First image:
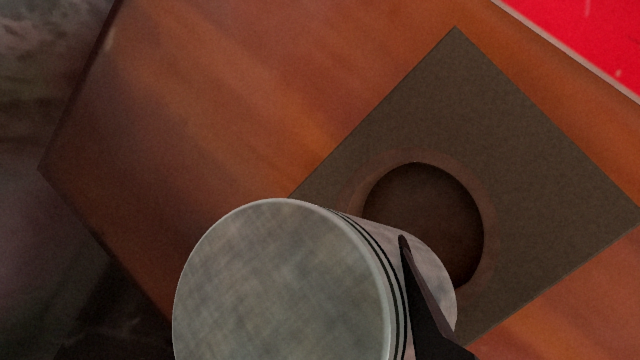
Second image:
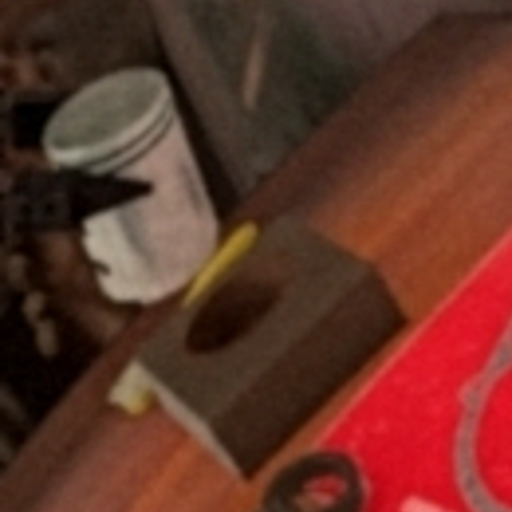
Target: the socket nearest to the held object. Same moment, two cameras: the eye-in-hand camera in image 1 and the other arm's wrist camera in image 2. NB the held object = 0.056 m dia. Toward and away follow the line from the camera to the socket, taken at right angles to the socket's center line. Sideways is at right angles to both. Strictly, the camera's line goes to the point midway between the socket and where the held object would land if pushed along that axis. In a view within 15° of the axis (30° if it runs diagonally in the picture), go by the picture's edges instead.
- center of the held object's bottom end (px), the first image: [373, 307]
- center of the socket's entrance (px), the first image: [409, 233]
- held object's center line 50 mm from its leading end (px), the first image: [307, 316]
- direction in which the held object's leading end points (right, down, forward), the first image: [0.43, 0.17, 0.89]
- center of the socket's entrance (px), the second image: [236, 305]
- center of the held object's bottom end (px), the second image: [161, 258]
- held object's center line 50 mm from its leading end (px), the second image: [119, 152]
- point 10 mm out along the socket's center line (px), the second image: [224, 286]
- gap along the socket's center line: 32.1 mm
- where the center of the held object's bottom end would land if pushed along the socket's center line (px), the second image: [200, 320]
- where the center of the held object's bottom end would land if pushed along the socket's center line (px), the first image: [404, 286]
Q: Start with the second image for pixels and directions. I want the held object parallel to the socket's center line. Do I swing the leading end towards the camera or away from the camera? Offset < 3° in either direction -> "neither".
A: towards
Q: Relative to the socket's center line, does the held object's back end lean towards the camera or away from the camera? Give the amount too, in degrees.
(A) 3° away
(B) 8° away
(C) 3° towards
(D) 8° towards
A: D
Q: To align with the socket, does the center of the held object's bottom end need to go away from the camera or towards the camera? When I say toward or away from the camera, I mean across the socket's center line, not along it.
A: towards
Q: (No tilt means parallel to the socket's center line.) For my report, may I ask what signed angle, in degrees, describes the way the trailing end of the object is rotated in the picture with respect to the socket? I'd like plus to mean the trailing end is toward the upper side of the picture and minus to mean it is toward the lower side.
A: +9°
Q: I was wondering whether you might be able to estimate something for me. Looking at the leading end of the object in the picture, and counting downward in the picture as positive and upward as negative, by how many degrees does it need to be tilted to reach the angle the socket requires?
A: -9°
